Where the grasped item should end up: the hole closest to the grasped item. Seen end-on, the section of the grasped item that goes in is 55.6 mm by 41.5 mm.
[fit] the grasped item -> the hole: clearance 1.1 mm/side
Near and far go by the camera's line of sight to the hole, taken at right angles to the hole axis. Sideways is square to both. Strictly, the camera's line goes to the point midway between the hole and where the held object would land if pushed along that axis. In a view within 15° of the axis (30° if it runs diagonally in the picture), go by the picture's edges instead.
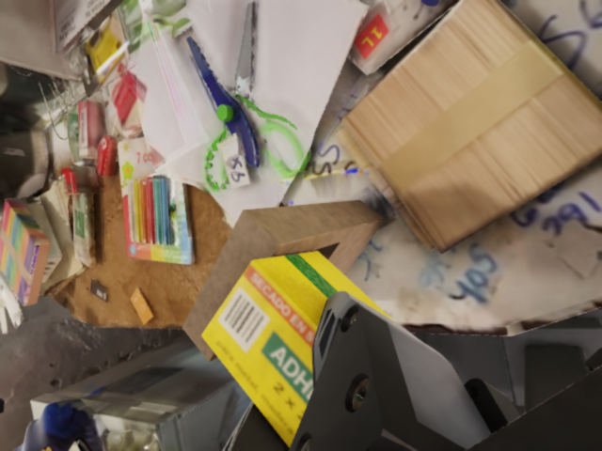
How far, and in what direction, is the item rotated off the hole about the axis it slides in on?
7 degrees clockwise

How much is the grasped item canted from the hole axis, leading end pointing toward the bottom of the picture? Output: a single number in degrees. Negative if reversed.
0

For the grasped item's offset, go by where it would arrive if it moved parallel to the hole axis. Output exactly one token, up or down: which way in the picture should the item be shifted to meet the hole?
up

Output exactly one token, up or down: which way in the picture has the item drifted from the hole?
down

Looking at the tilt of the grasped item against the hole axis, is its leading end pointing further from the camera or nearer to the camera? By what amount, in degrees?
Further, 1 degree

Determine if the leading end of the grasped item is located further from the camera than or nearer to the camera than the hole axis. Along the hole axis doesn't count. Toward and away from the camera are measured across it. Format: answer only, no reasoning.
Nearer

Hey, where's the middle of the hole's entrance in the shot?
(296, 279)

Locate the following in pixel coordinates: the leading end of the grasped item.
(264, 287)

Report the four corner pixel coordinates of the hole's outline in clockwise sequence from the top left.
(284, 259), (340, 242), (304, 294), (244, 324)

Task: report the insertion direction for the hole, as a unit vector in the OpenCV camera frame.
[-0.70, -0.61, 0.37]

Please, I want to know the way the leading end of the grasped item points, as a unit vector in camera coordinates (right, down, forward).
[-0.70, -0.60, 0.38]

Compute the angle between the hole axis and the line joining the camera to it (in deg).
74 degrees

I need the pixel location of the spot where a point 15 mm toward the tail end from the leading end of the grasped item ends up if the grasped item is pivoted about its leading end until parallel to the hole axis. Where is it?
(287, 310)

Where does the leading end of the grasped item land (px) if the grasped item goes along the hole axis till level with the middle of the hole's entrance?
(263, 285)

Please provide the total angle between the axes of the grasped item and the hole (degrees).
1 degree
